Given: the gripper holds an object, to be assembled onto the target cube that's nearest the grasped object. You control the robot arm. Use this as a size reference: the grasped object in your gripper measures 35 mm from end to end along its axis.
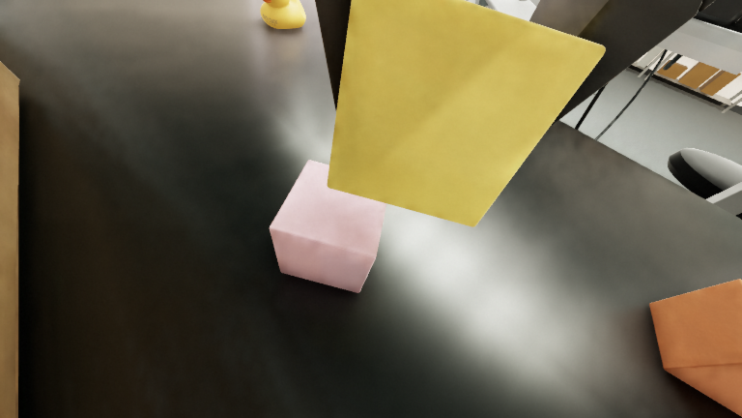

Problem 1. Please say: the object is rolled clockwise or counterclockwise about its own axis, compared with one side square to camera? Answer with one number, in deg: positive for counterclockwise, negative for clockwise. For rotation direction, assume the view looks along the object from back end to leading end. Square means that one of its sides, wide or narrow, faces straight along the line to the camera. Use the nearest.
9
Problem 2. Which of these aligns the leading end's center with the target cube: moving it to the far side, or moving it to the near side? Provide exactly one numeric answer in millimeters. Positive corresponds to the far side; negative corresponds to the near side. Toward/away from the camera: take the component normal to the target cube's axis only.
1.5
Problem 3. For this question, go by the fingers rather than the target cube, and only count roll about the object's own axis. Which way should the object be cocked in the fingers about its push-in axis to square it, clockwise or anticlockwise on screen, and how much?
clockwise, 2°
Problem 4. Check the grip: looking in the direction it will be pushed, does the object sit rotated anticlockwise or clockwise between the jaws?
It sits rotated anticlockwise between the jaws.
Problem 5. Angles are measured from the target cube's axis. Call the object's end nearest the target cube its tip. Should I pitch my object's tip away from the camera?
Yes.
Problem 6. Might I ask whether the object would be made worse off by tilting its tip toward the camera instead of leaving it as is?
Yes
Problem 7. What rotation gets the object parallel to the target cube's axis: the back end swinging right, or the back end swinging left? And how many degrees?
left, 1°
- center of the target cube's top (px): (337, 201)
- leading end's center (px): (403, 170)
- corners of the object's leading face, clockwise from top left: (354, 131), (453, 159), (475, 229), (325, 188)
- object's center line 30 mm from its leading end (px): (451, 44)
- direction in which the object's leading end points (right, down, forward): [-0.23, 0.74, 0.64]
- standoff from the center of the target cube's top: 22.2 mm
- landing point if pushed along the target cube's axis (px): (384, 217)
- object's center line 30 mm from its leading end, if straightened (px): (451, 49)
